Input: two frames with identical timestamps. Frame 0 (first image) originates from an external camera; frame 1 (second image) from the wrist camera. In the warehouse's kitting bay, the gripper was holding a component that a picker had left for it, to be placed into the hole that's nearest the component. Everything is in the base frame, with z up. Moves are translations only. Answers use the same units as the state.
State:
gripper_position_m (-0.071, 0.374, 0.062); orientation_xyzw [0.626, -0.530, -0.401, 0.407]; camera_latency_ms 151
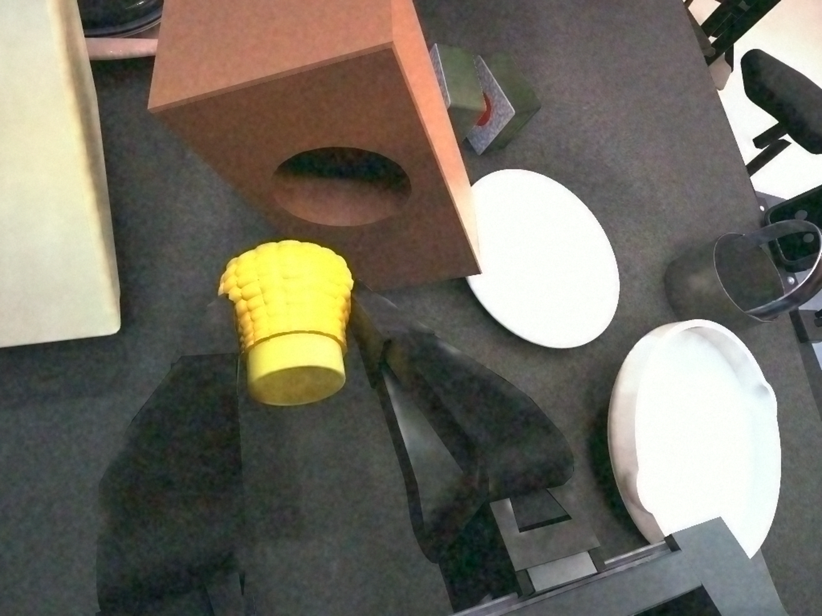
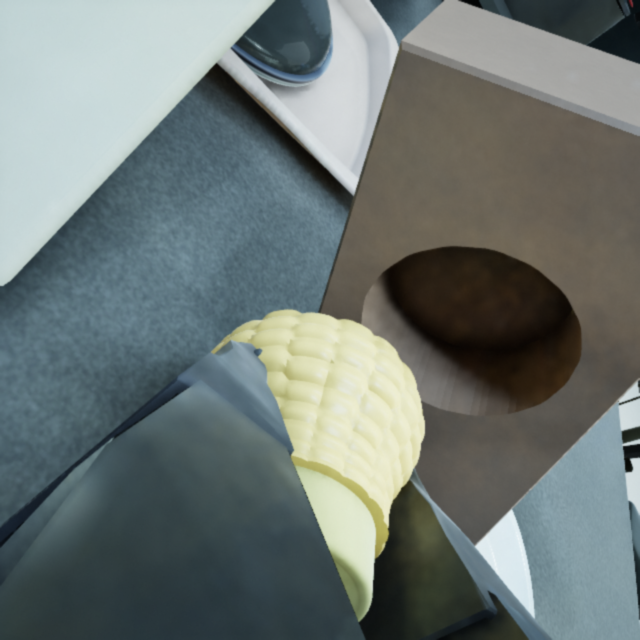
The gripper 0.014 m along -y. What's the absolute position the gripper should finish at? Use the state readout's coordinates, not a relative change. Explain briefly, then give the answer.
Now at (-0.071, 0.374, 0.062)
Move by (0.000, -0.014, 0.000)
x: -0.071 + 0.000 = -0.071
y: 0.374 - 0.014 = 0.360
z: 0.062 + 0.000 = 0.062
Final answer: (-0.071, 0.360, 0.062)
